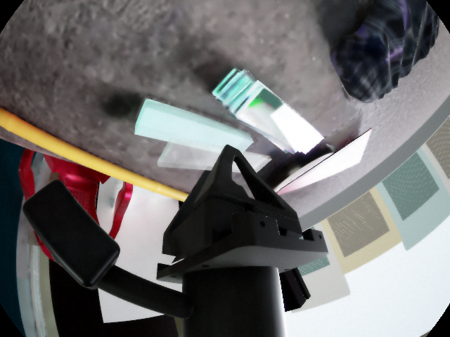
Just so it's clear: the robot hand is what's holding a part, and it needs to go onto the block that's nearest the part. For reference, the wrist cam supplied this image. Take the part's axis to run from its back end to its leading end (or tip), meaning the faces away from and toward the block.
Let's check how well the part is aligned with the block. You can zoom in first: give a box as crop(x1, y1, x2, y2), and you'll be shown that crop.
crop(90, 40, 310, 260)
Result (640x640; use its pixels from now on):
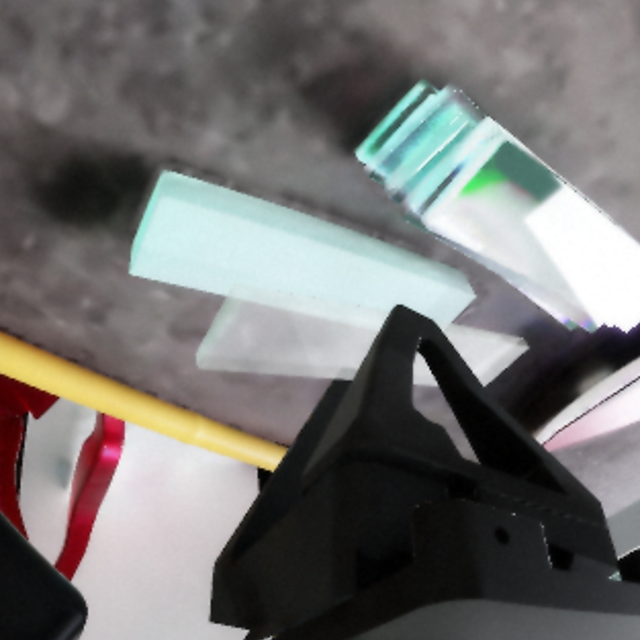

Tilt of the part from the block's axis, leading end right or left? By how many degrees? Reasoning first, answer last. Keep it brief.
Leading end at (388, 343)
10 mm back along its center line: (399, 369)
If it were straight, that would be at (397, 368)
The difference has a component of 2.1 px right
At about 3.26 px/mm, that's 2.1 / 3.26 = 0.6 mm
Its back end leans asin(0.6 / 10) = 3° that way, so its leading end points left
=> left, 3°

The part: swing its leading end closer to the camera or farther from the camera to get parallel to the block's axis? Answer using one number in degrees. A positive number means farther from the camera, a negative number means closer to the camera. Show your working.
Leading end at (388, 343)
10 mm back along its center line: (399, 369)
If it were straight, that would be at (397, 368)
The difference has a component of 1.4 px farther from the camera
At about 1.79 px/mm, that's 1.4 / 1.79 = 0.8 mm
Its back end leans asin(0.8 / 10) = 5° that way, so its leading end points closer to the camera
=> 5

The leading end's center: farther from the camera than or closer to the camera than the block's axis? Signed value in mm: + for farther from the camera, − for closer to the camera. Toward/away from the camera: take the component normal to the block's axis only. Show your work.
Leading end at (388, 343), block at (322, 283)
Gap along the axis ≈ 24.2 mm
Pushed straight on, it lands at (368, 290)
Its miss has a component of 21.1 px farther from the camera
Scale that way ≈ 2.03 px/mm
Offset = 21.1 / 2.03 = 10.4 mm
=> 10.4

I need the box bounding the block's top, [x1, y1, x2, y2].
[127, 193, 478, 345]

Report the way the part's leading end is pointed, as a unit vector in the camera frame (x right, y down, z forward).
[-0.36, -0.81, 0.47]
